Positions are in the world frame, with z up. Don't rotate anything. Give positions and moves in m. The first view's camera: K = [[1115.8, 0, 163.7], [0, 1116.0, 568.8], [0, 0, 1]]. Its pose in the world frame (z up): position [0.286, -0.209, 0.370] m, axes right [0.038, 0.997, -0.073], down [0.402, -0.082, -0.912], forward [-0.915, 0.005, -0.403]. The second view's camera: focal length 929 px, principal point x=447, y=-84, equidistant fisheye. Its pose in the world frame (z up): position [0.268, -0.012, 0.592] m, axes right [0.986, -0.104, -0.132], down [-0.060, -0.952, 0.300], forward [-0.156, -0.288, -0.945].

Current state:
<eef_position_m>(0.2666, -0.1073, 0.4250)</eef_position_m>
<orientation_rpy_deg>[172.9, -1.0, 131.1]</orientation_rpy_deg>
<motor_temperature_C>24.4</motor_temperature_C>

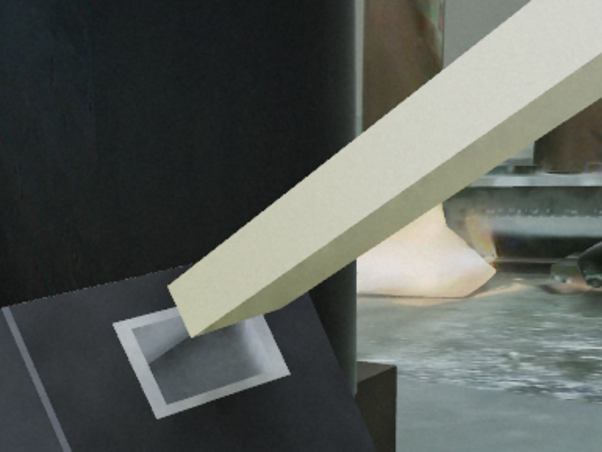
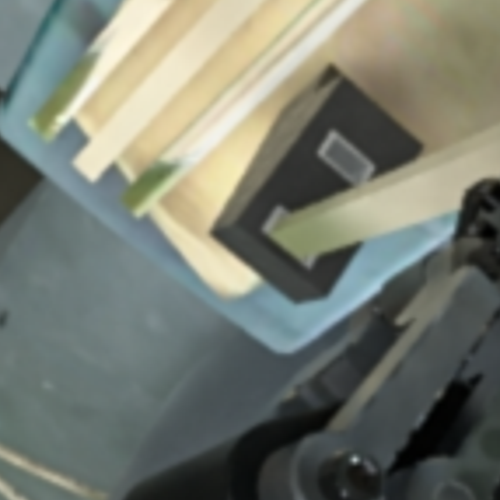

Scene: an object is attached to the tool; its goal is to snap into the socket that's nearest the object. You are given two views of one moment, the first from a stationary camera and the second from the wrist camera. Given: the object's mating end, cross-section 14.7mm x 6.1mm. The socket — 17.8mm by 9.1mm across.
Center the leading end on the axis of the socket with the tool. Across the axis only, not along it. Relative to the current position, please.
(0.0029, -0.0003, -0.0036)
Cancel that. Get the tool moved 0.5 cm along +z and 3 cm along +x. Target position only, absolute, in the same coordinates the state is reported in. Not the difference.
(0.2966, -0.1073, 0.4300)
